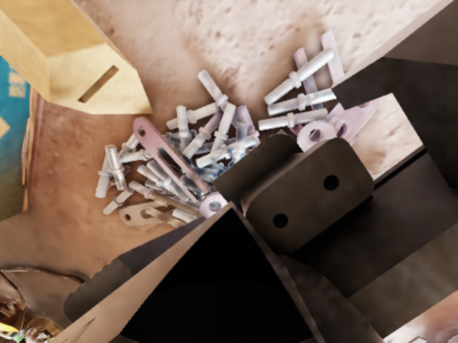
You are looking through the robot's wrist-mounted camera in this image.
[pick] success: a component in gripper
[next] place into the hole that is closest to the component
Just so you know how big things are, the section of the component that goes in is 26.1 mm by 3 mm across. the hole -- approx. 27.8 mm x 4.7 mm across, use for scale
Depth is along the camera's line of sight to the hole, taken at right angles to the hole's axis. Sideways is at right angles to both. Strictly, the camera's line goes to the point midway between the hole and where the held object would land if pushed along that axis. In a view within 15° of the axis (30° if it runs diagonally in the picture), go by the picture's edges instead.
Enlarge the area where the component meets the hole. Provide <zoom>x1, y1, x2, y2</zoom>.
<zoom>30, 10, 260, 240</zoom>
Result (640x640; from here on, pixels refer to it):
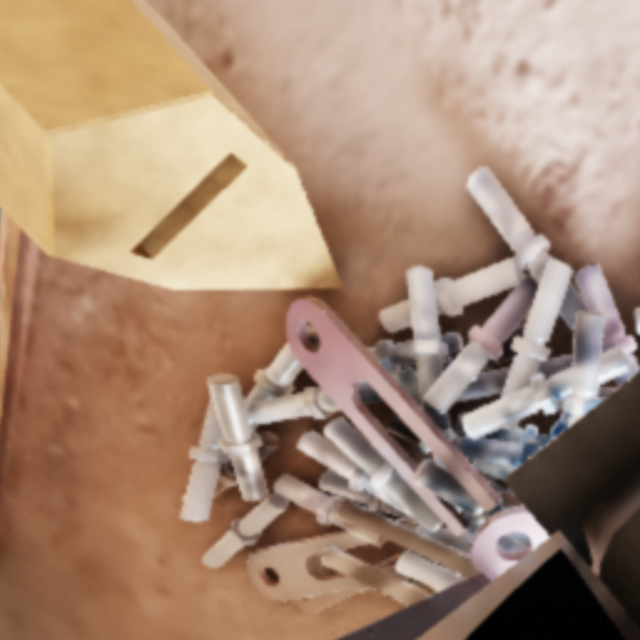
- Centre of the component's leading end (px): (489, 520)
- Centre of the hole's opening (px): (189, 208)
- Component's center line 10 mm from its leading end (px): (514, 543)
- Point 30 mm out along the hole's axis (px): (302, 328)
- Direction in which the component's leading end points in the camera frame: [-0.61, -0.70, -0.38]
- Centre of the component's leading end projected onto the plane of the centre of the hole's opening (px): (230, 242)
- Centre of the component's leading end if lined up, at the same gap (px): (492, 530)
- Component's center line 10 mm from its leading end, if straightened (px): (515, 547)
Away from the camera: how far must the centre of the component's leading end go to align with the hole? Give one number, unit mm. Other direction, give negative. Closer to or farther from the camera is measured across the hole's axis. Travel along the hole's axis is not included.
-13
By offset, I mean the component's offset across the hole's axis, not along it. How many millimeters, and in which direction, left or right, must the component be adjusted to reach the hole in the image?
1 mm, left
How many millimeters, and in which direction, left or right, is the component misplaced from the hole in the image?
1 mm, right
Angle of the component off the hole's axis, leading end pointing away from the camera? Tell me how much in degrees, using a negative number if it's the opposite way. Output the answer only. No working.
-14.1
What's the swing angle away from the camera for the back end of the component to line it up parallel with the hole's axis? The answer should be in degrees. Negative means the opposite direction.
-14.1
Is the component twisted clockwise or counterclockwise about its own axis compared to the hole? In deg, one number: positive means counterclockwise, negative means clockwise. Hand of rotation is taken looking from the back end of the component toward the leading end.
8.5
